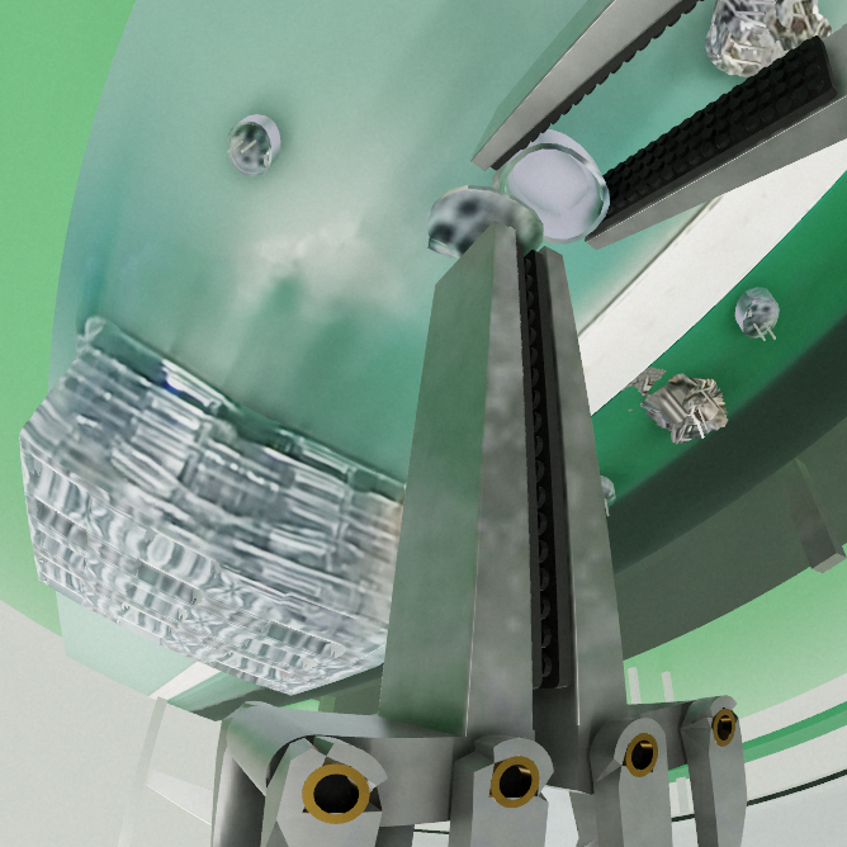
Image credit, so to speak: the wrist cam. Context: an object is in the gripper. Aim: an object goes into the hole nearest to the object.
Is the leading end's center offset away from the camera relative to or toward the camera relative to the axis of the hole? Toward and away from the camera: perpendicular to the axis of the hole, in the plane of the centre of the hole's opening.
toward
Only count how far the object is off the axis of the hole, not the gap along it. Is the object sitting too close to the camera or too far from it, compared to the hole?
Too close
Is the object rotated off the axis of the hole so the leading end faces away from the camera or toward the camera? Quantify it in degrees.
toward, 18°
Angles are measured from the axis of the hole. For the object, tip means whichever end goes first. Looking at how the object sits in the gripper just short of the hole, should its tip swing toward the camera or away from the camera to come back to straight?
Its tip should swing 18° away from the camera.
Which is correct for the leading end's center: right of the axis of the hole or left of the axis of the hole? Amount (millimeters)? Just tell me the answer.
left, 16.0 mm
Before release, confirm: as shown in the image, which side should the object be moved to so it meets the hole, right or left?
Right
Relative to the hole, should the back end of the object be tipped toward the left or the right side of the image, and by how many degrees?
Toward the right side, 3 degrees
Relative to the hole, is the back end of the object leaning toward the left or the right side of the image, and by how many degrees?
Toward the left side, 3 degrees
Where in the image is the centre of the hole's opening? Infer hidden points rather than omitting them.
(555, 195)
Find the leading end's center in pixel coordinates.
(485, 227)
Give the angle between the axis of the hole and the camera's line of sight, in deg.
23°
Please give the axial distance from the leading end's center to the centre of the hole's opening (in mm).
19.1 mm
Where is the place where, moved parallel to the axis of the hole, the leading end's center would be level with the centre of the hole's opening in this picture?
(486, 192)
